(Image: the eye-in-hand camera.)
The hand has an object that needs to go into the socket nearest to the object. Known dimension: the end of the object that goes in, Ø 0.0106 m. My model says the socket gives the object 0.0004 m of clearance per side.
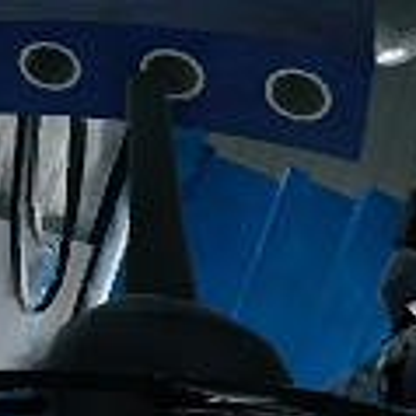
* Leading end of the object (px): (146, 80)
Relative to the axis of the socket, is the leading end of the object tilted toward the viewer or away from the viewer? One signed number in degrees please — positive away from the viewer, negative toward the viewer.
-14
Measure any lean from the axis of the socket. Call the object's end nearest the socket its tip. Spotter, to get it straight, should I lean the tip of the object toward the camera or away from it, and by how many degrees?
Away from the camera, 14°
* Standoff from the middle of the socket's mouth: 6 mm
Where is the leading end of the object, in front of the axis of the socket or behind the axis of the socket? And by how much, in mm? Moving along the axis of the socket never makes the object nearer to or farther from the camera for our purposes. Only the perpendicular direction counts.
Behind, 1 mm
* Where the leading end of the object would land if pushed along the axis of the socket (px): (150, 70)
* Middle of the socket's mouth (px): (171, 74)
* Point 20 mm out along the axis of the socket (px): (154, 115)
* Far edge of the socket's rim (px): (163, 92)
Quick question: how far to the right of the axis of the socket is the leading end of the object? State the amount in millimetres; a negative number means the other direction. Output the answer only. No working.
-4
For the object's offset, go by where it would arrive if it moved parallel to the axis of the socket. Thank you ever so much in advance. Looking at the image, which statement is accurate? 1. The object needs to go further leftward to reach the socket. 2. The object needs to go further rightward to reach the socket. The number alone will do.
2
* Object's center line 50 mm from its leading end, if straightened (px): (91, 203)
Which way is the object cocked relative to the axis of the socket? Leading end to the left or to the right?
Left
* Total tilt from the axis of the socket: 23°
